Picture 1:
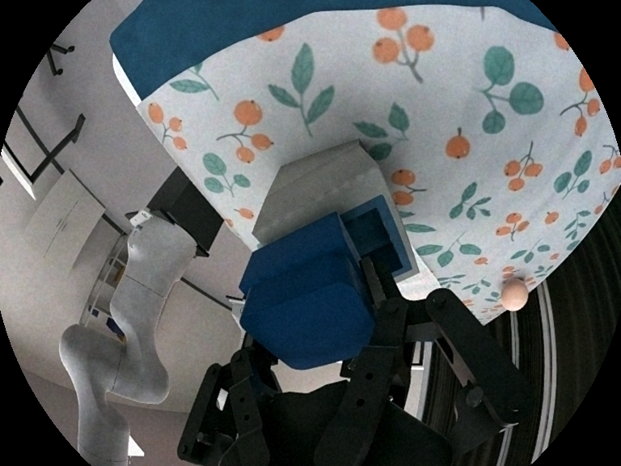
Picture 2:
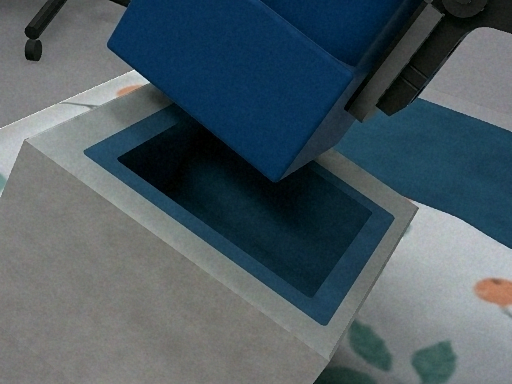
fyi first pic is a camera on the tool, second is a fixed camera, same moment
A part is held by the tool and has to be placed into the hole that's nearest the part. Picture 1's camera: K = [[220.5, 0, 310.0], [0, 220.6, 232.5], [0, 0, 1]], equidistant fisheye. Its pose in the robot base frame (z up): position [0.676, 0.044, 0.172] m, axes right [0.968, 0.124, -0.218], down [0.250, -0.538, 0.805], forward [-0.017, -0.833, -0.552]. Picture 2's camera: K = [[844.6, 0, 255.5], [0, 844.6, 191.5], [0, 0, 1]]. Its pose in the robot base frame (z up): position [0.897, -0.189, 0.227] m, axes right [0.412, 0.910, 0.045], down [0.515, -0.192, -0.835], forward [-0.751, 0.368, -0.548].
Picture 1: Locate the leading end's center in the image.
[314, 267]
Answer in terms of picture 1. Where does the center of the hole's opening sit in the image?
[353, 259]
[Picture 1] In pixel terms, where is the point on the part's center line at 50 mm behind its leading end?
[315, 324]
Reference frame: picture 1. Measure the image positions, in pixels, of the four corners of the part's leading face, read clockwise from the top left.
[251, 251], [336, 209], [371, 280], [298, 309]
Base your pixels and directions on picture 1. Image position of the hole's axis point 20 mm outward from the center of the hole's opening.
[357, 278]
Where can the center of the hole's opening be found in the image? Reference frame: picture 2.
[256, 188]
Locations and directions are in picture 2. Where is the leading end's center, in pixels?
[230, 100]
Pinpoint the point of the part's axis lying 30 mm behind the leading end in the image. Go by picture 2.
[283, 20]
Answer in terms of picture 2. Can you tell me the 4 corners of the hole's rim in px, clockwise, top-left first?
[115, 158], [214, 102], [373, 212], [311, 299]
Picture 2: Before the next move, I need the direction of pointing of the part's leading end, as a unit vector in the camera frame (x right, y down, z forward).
[-0.54, 0.75, 0.39]
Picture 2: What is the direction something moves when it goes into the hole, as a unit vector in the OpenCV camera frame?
[-0.45, 0.75, 0.48]
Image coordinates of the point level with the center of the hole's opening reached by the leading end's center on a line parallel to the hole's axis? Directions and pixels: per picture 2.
[215, 127]
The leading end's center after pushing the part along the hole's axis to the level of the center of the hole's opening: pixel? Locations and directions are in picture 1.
[314, 257]
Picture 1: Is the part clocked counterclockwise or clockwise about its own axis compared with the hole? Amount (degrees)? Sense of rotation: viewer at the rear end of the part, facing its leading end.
Clockwise, 3°
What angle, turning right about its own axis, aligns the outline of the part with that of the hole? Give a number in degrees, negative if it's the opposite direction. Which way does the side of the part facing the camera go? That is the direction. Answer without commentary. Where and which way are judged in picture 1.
-3
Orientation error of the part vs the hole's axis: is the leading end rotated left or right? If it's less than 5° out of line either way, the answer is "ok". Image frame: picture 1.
ok
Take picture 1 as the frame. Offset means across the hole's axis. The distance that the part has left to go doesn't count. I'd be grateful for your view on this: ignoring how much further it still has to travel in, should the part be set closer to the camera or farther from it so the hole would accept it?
farther
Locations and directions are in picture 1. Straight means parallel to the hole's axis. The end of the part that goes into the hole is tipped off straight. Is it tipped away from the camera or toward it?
away
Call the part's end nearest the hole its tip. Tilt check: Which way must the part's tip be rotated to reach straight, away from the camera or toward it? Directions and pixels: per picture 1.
The tip must be rotated 7° toward the camera.
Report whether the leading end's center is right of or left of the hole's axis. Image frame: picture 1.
Left
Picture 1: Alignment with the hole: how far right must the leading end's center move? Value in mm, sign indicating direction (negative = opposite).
28.4
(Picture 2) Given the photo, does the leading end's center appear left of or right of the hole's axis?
Left
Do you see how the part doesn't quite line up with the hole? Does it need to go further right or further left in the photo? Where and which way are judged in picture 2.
It needs to go further right.
